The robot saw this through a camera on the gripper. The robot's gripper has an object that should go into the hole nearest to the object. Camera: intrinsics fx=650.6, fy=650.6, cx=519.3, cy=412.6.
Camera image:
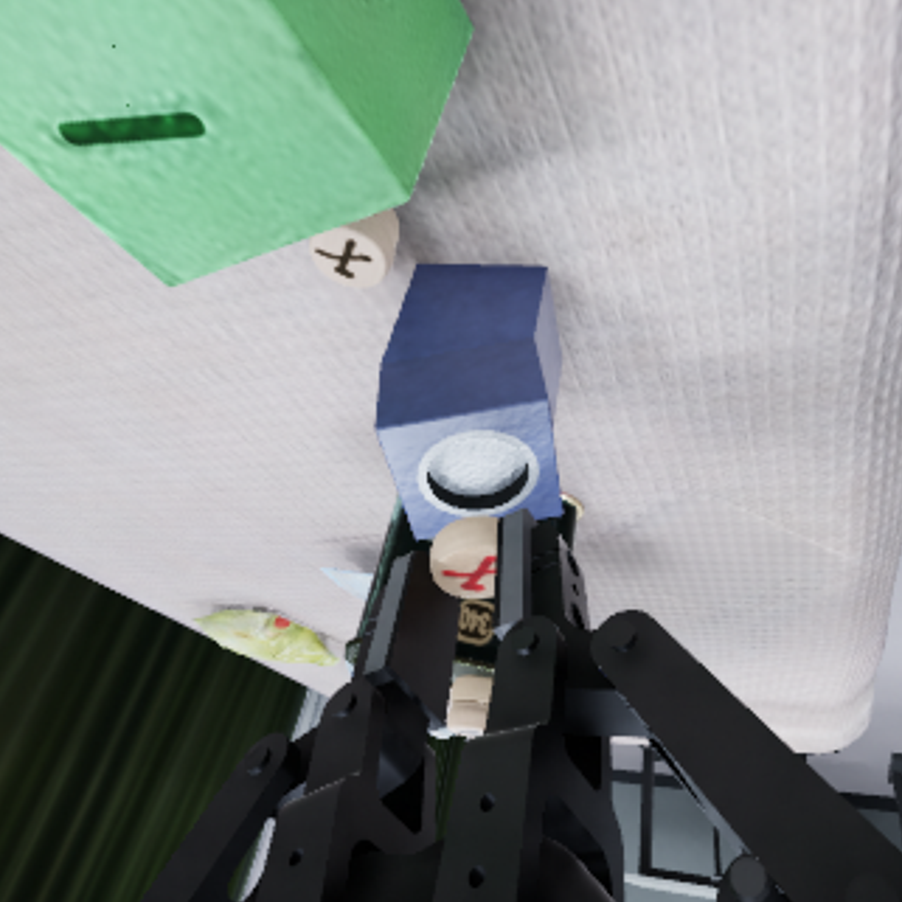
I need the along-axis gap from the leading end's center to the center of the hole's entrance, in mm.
20.3 mm
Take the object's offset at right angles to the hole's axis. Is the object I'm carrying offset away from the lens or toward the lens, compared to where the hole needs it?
It's offset away from the lens.
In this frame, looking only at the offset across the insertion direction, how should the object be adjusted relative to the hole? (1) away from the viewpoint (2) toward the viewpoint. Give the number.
2
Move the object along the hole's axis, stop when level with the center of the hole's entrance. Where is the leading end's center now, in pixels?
[473, 485]
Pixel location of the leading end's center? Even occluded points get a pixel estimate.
[478, 541]
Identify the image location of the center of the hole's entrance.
[478, 476]
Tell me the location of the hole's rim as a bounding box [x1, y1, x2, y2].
[426, 437, 529, 510]
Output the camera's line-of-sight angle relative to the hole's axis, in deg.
45°
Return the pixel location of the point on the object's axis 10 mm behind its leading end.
[480, 574]
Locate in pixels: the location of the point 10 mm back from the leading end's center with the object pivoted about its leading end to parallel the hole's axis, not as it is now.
[480, 573]
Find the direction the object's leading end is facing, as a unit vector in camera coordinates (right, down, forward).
[-0.11, -0.68, 0.73]
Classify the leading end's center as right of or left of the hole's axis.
left
